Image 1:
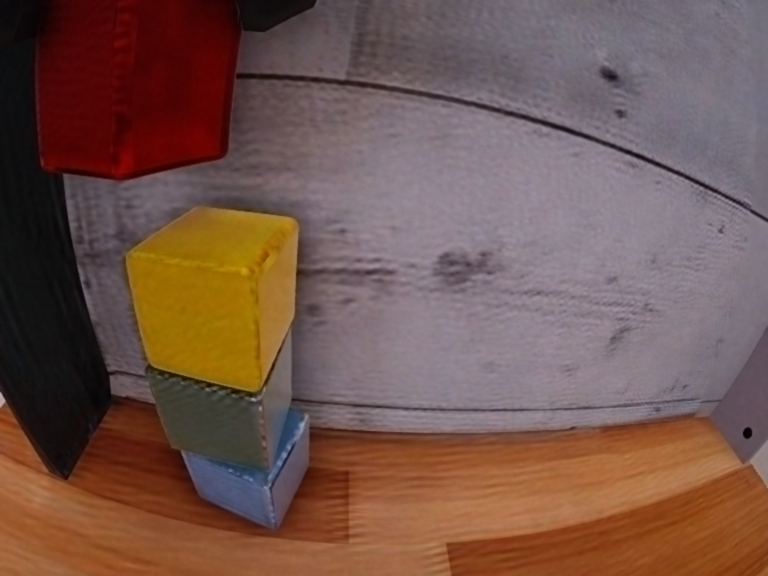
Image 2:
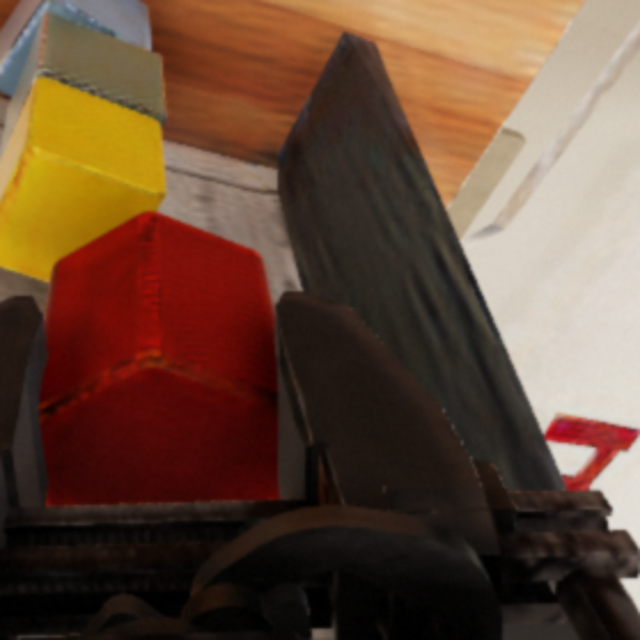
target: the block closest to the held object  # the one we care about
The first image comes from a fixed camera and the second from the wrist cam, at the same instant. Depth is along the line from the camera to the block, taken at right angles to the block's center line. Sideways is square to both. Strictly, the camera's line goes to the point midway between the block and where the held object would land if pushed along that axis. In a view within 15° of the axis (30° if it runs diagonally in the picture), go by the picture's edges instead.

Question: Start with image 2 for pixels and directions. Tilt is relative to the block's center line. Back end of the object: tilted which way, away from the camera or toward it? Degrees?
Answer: Toward the camera, 6°
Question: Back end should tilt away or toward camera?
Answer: away
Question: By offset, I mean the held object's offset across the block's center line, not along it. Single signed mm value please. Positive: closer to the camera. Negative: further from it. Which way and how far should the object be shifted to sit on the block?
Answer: 4.7
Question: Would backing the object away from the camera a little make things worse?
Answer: Yes
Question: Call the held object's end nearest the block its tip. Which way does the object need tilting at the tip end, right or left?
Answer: Left
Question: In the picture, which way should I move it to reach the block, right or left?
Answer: left
